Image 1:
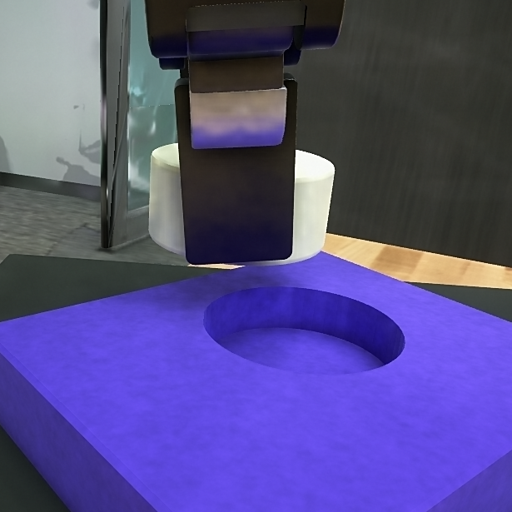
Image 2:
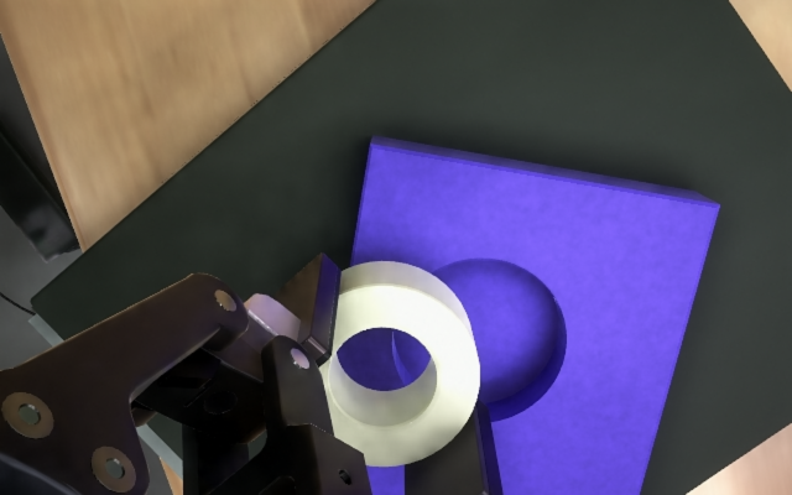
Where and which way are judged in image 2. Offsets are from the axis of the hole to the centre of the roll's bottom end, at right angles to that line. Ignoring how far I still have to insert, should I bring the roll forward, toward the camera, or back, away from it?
I should bring it back.

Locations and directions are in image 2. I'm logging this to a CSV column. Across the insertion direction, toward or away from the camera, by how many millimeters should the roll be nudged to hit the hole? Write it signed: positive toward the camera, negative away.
-6.8

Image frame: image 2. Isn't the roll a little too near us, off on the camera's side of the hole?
Yes

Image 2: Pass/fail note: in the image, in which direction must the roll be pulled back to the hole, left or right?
Right

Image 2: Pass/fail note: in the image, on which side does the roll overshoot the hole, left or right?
Left
